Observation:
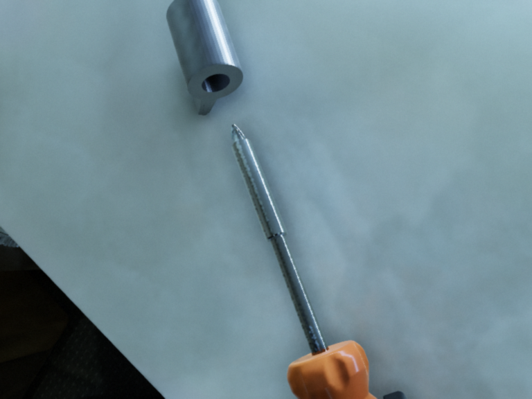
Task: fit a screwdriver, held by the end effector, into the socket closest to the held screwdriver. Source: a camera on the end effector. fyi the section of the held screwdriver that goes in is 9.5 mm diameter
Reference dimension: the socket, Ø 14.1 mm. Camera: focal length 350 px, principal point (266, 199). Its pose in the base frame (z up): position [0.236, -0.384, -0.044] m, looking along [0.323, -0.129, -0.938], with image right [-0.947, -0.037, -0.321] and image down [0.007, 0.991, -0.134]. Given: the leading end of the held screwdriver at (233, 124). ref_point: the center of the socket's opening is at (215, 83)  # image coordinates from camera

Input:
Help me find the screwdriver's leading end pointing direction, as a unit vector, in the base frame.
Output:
[0.43, -0.90, -0.10]
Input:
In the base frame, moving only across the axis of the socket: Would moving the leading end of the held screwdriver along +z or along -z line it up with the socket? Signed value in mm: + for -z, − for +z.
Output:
0
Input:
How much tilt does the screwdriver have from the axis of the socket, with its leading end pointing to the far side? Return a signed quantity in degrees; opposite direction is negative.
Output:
+7
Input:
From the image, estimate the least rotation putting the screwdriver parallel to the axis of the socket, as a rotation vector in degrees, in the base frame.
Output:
[-5, -2, -4]
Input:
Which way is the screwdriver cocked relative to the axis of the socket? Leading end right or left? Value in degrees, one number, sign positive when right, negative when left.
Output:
-3
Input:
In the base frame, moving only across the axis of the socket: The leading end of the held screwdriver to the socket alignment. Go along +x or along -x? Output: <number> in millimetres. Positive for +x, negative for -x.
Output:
+2
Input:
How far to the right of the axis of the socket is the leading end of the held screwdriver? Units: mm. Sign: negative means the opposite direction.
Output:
+2
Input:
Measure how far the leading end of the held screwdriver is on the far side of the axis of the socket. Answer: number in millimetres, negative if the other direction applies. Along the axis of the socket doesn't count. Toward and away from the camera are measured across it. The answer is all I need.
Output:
0
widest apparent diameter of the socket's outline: 29 px
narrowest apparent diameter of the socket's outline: 17 px
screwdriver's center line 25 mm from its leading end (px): (250, 170)
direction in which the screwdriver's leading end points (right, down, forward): [-0.34, -0.87, 0.34]
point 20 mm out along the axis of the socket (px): (227, 119)
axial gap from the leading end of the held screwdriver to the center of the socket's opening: 24 mm
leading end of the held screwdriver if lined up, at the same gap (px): (229, 126)
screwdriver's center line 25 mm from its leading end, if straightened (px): (249, 173)
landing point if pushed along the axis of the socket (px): (219, 81)
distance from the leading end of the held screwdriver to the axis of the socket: 2 mm
